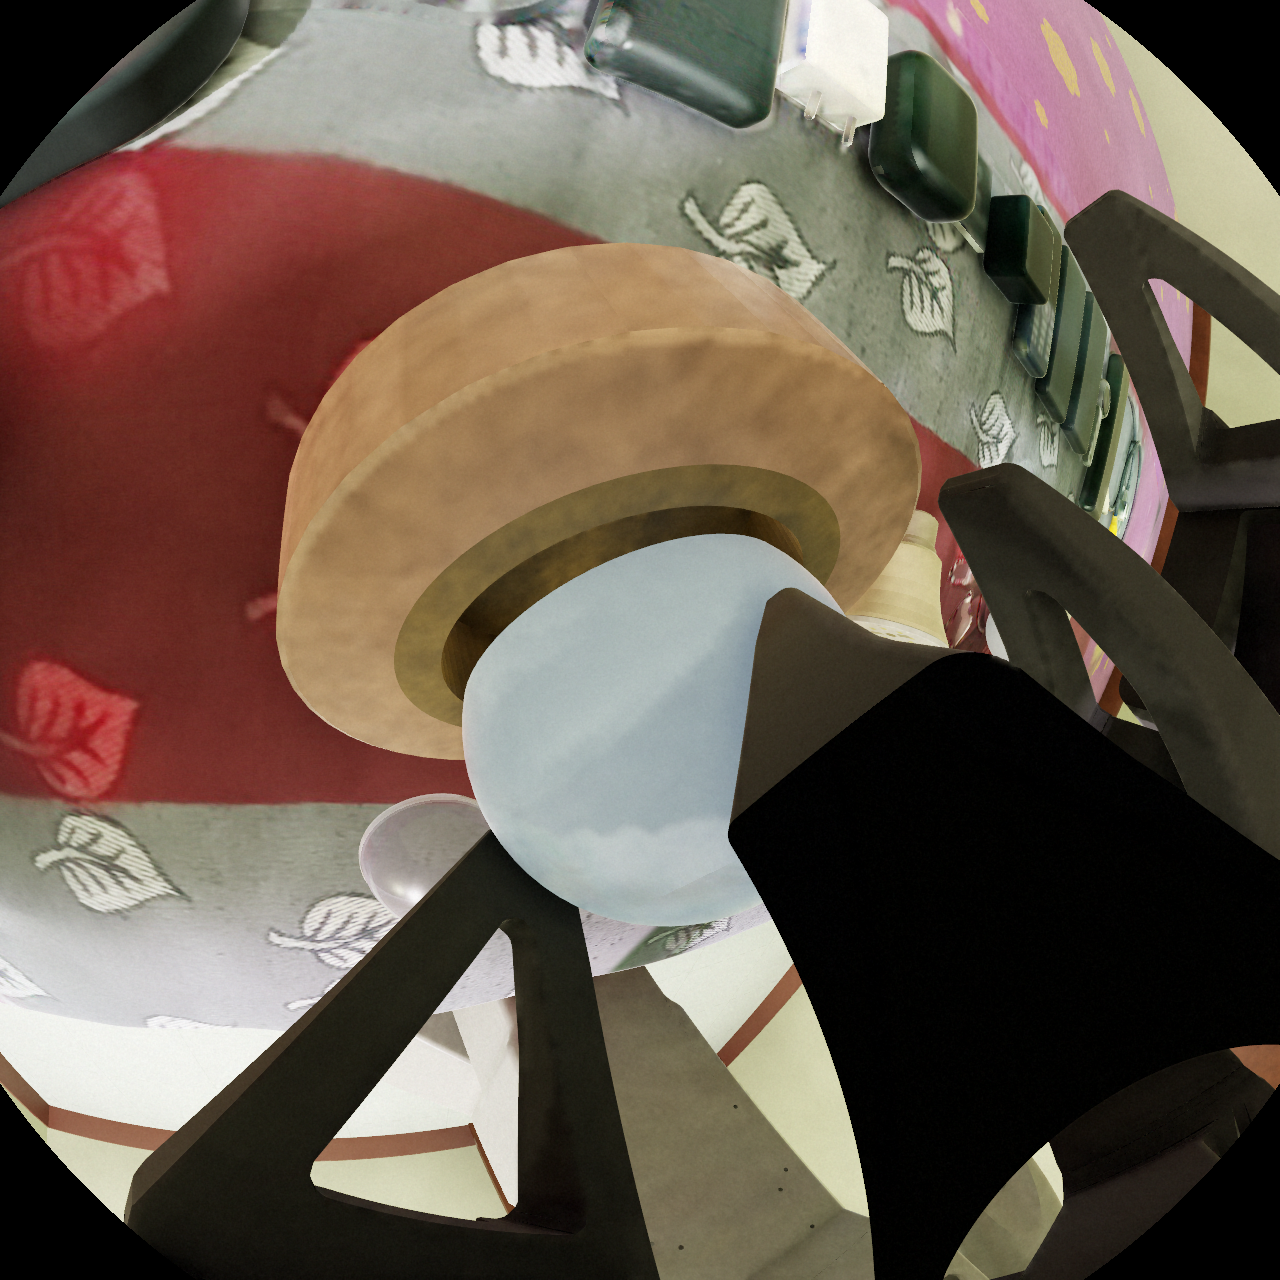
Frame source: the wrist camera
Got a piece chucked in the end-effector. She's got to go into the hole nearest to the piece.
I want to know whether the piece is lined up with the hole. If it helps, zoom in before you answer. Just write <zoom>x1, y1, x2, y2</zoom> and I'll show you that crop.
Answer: <zoom>260, 360, 1020, 1120</zoom>
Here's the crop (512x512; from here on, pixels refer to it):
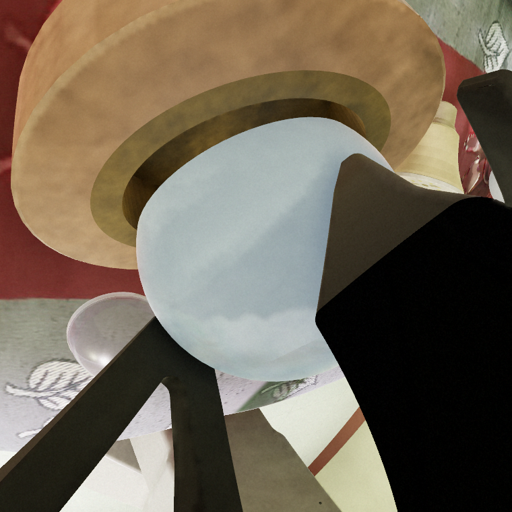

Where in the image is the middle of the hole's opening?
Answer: (250, 186)

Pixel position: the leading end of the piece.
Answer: (254, 200)

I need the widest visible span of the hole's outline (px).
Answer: 255 px

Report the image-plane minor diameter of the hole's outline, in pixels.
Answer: 118 px

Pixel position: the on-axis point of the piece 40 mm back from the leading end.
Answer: (332, 356)

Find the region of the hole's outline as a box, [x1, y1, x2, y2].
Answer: [122, 98, 366, 241]

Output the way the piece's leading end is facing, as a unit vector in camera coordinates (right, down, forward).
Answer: [-0.41, -0.80, 0.45]

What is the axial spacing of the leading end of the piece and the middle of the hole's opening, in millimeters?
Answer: 4.2 mm

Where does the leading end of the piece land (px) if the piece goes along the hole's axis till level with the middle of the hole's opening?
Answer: (248, 186)

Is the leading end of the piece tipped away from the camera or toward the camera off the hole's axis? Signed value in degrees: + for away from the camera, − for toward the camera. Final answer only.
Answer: 1

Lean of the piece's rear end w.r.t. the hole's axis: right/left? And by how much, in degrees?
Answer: Right, 5 degrees

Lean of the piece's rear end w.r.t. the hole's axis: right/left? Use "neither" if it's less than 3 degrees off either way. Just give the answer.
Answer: Right
